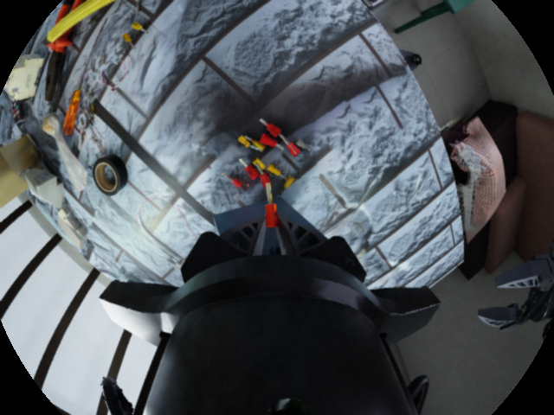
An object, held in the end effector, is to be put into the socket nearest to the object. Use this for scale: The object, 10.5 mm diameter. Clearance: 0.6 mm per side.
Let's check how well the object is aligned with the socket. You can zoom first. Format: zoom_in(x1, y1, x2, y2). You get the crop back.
zoom_in(230, 170, 340, 280)
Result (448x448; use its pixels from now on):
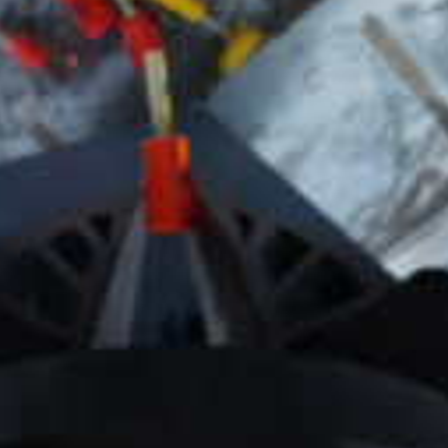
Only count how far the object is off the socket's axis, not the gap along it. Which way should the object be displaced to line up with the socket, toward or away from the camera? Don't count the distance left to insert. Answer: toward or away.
away
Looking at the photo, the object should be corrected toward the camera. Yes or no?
No
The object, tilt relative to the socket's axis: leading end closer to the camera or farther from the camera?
closer
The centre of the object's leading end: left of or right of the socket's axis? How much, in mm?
0.0 mm
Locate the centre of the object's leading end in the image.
(172, 226)
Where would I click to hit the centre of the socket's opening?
(183, 330)
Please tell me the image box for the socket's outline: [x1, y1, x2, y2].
[155, 311, 211, 349]
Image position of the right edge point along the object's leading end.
(201, 224)
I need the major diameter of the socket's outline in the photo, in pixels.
56 px
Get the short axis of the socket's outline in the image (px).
37 px
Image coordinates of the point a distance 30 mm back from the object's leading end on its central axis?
(158, 64)
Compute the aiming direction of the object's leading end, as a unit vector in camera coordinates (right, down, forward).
[0.09, 0.99, 0.10]
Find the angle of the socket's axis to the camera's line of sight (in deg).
48°
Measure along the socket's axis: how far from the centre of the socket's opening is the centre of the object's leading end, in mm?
28.2 mm
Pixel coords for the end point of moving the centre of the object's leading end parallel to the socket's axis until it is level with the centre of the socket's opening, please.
(185, 339)
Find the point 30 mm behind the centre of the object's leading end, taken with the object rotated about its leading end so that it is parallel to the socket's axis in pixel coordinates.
(157, 79)
